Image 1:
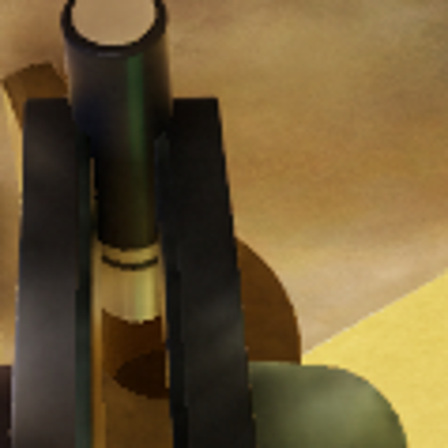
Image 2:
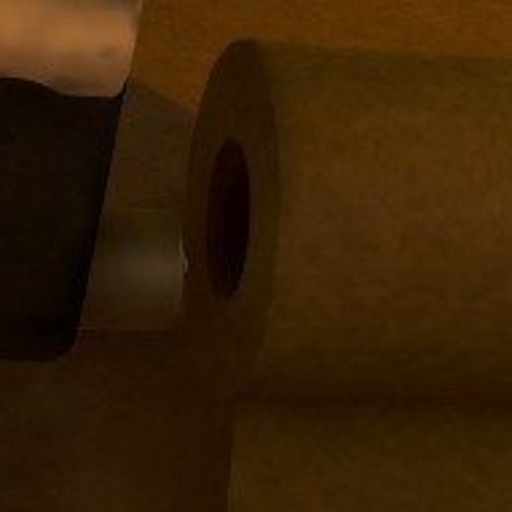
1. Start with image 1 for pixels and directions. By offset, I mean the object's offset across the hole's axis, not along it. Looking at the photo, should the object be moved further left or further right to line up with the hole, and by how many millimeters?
Further right, 2.0 mm
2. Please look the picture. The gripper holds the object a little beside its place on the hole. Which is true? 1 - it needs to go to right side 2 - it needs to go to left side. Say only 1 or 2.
1
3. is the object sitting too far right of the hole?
no
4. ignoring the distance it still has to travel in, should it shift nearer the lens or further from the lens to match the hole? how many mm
nearer the lens, 3.9 mm
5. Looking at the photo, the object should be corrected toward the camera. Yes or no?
Yes
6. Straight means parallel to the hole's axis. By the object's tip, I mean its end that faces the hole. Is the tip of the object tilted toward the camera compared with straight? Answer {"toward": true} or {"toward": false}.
{"toward": true}
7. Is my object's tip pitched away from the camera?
No.
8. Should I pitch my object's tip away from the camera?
Yes.
